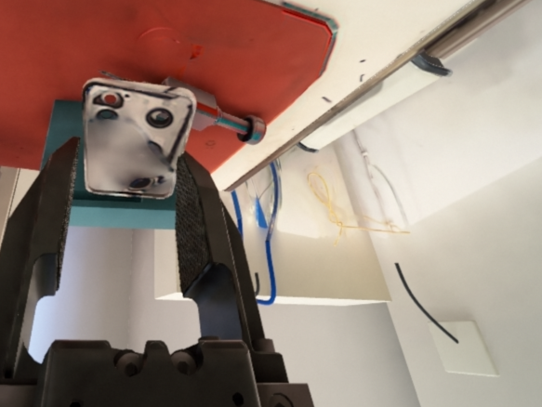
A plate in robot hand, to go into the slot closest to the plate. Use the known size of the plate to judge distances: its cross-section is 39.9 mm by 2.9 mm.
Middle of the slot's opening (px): (101,196)
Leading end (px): (128,194)
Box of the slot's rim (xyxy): [59, 189, 142, 202]
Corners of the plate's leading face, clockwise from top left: (90,188), (166,194), (166,199), (89,194)
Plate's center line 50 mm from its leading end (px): (139,114)
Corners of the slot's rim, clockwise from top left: (60,189), (142,193), (142,202), (59,198)
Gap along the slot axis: 14.3 mm
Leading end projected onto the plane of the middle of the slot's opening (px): (127,204)

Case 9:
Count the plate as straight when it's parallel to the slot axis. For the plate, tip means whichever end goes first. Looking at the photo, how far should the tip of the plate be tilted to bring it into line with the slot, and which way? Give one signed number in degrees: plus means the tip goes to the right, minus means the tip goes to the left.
2°

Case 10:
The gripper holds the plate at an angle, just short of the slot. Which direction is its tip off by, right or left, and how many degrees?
Left, 2 degrees

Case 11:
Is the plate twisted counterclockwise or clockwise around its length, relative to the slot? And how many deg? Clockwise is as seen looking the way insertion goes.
Clockwise, 1 degree

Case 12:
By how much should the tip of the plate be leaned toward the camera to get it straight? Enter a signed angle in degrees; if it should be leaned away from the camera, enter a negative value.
-13°

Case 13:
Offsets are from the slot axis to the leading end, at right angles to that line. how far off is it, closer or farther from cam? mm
closer, 4.8 mm

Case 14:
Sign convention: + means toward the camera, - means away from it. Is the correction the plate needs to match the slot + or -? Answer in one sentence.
The correction is -.
